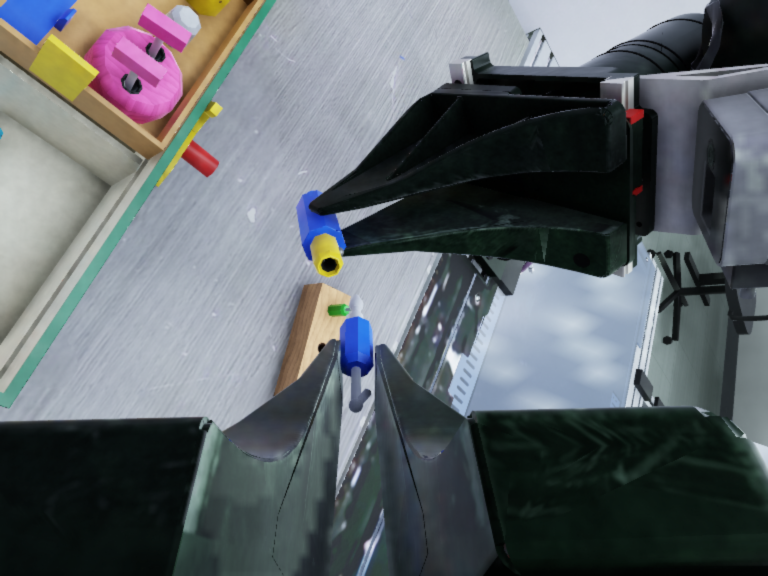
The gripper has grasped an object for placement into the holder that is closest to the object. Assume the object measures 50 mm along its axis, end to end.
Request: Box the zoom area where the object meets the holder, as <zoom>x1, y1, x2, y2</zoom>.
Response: <zoom>240, 140, 450, 350</zoom>
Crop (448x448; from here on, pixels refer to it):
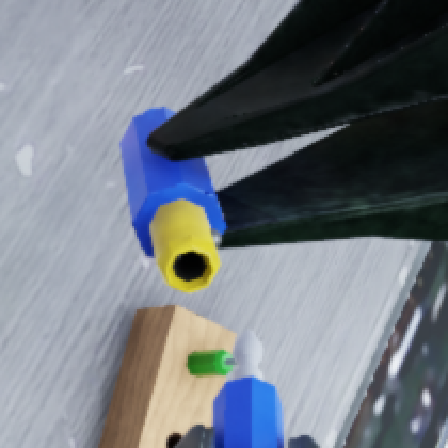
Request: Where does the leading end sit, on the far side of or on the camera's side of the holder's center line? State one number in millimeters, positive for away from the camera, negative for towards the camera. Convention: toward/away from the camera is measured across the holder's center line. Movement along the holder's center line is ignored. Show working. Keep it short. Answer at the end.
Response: Leading end at (248, 333), holder at (190, 269)
Gap along the axis ≈ 33.2 mm
Pushed straight in, it lands at (222, 231)
Its miss has a component of 30.3 px towards the camera
Scale that way ≈ 4.87 px/mm
Offset = 30.3 / 4.87 = 6.2 mm
=> -6.2
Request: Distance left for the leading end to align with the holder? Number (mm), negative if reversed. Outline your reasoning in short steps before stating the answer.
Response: Leading end at (248, 333), holder at (190, 269)
Gap along the axis ≈ 33.2 mm
Pushed straight in, it lands at (222, 231)
Its miss has a component of 39.5 px right
Scale that way ≈ 5.59 px/mm
Offset = 39.5 / 5.59 = 7.1 mm
=> 7.1
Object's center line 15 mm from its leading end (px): (247, 393)
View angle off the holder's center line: 30°
